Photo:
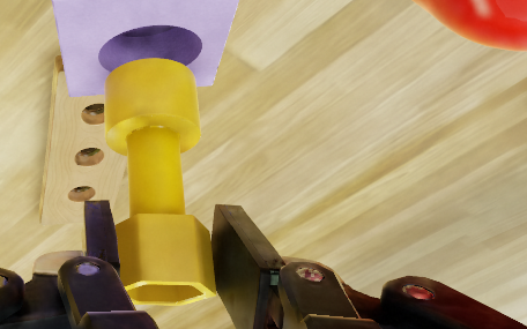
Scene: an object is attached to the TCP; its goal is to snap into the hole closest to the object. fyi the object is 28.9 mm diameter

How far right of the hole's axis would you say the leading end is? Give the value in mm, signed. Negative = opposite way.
-1.2
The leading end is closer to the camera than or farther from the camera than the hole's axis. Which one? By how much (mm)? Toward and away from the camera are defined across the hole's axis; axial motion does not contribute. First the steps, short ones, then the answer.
Leading end at [149, 83], hole at [149, 53]
Gap along the axis ≈ 2.1 mm
Pushed straight in, it lands at [148, 77]
Its miss has a component of 24.1 px farther from the camera
Scale that way ≈ 1.52 px/mm
Offset = 24.1 / 1.52 = 15.9 mm
Final answer: Farther, 15.9 mm
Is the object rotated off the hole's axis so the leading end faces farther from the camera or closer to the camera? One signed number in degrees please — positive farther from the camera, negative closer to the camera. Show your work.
If it were straight, the object would be seen about 64° from end-on
It's seen about 57° from end-on
Its back end leans 64 - 57 = 7° closer to the camera, so its leading end points farther from the camera
Final answer: 7
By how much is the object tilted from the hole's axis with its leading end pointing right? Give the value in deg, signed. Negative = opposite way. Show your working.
Leading end at [149, 83]
50 mm back along its center line: [158, 235]
If it were straight, that would be at [167, 241]
The difference has a component of 8.2 px left
At about 3.62 px/mm, that's 8.2 / 3.62 = 2.3 mm
Its back end leans asin(2.3 / 50) = 3° that way, so its leading end points right
Final answer: 3
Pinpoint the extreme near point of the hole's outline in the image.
[146, 26]
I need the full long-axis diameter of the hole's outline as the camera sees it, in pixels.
105 px
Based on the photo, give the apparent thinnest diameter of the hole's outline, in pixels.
50 px
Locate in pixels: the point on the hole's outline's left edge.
[98, 60]
